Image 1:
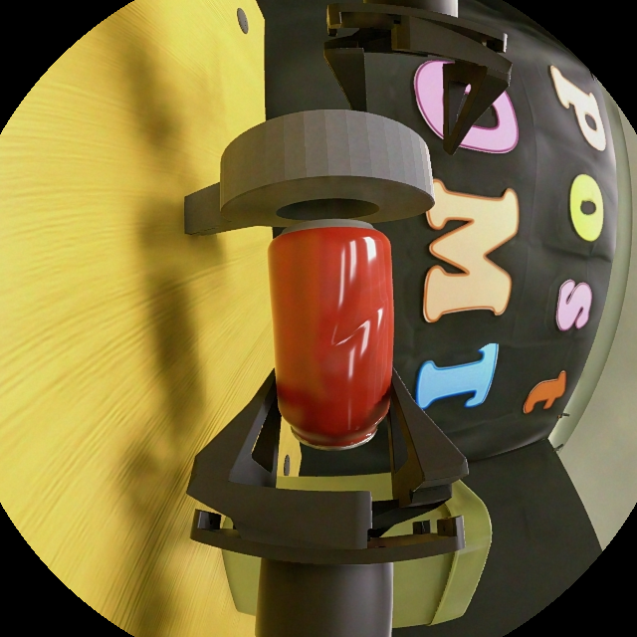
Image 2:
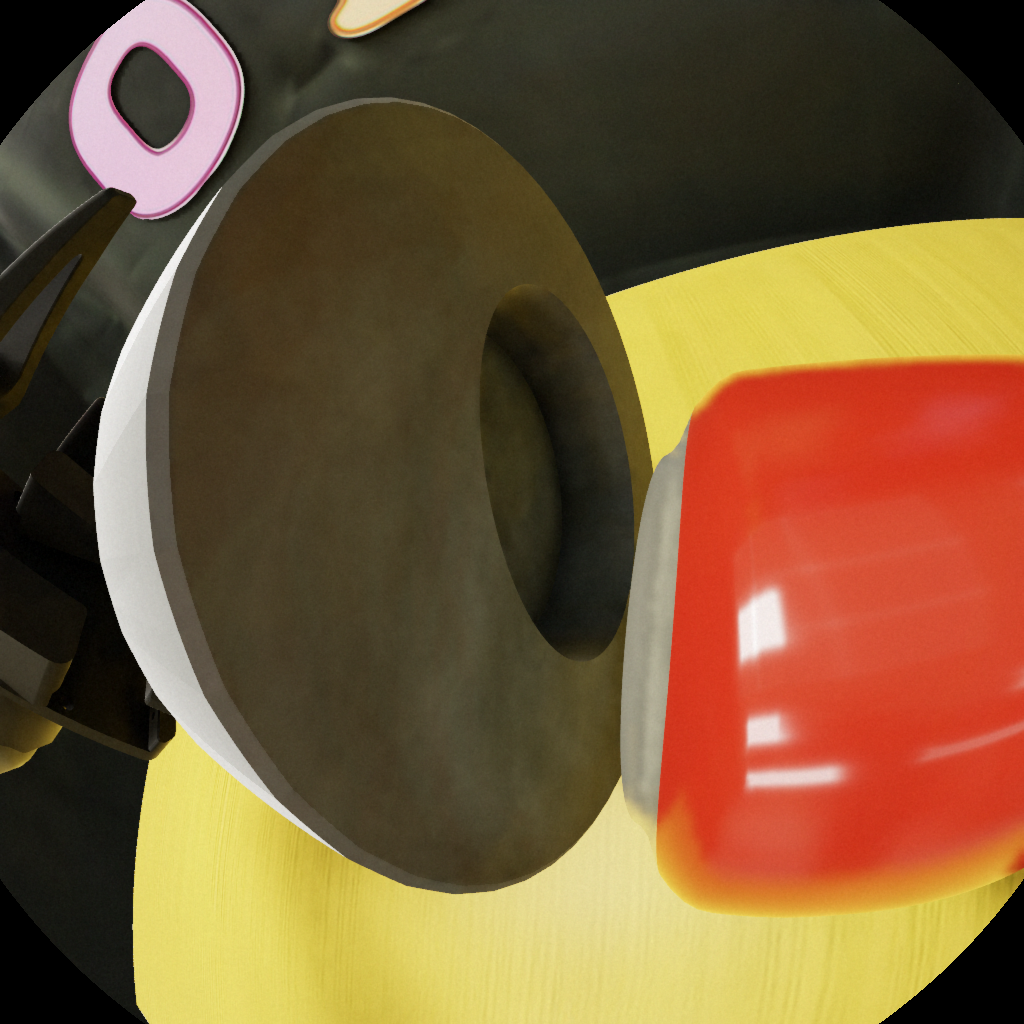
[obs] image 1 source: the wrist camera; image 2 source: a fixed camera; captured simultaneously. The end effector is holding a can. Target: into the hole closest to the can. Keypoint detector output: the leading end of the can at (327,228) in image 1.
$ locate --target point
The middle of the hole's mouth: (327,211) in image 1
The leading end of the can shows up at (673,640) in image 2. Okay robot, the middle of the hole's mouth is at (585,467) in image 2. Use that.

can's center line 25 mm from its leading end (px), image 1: (329,274)
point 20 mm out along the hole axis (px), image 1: (329,240)
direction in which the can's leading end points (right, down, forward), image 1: [-0.04, -0.99, -0.14]
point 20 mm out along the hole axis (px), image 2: (693,451)
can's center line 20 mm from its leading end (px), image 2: (822,641)
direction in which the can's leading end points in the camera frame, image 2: [-0.85, 0.05, 0.53]
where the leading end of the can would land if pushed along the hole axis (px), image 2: (559,640)
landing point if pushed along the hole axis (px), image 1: (326,199)
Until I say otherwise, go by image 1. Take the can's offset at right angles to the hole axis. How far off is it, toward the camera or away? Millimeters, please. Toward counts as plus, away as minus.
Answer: +32.8 mm
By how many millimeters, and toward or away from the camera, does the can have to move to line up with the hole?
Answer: 32.8 mm away from the camera.
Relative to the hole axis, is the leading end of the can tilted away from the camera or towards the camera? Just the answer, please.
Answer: away
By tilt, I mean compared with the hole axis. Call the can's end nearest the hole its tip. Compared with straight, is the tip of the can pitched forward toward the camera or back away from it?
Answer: The tip is pitched back away from the camera.
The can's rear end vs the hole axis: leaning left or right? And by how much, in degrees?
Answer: 0 deg
